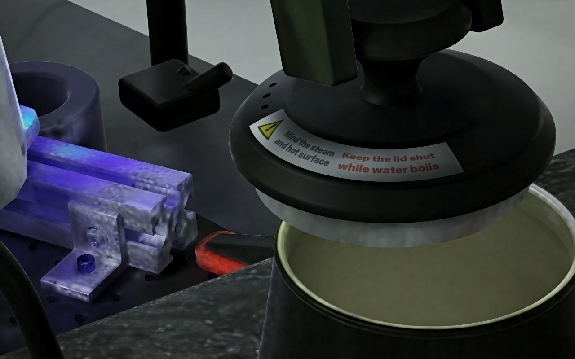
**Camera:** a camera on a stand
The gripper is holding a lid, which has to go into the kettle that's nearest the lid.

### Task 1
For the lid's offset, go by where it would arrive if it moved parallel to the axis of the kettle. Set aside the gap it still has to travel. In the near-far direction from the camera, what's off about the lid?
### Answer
It's too near the camera.
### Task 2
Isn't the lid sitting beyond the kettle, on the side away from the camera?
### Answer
No
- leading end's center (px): (391, 172)
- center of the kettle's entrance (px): (428, 237)
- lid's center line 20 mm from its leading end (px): (390, 101)
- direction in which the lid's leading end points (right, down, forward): [0.04, 0.86, 0.52]
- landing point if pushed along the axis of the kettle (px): (392, 252)
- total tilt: 0.4 degrees
